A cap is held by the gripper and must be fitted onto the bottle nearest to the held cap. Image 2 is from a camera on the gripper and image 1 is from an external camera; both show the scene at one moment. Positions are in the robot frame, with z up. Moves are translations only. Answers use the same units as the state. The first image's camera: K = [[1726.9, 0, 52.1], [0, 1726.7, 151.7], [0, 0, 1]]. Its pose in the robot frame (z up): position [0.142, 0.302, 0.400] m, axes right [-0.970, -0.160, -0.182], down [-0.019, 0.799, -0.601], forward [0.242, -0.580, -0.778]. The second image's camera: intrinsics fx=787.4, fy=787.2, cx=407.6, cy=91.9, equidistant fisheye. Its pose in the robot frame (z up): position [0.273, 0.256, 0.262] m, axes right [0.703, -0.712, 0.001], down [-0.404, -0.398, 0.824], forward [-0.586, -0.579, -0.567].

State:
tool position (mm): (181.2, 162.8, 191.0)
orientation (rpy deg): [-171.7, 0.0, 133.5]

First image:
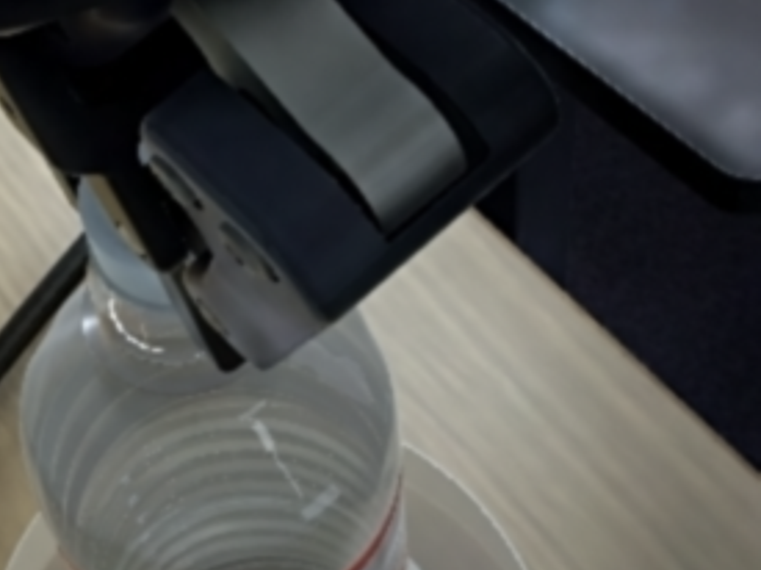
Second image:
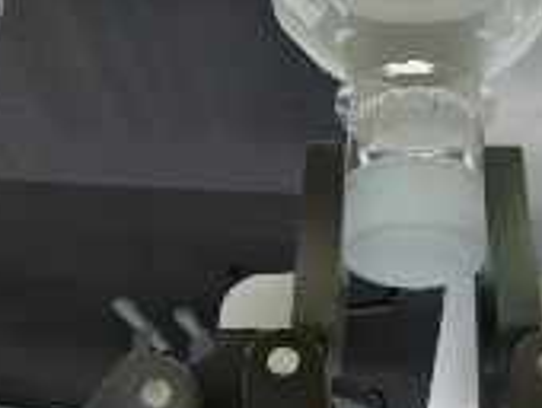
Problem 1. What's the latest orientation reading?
[-171.7, 0.0, 133.5]
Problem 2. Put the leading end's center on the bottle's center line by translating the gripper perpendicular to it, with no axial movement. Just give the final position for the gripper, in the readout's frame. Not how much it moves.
(183.8, 165.1, 191.0)
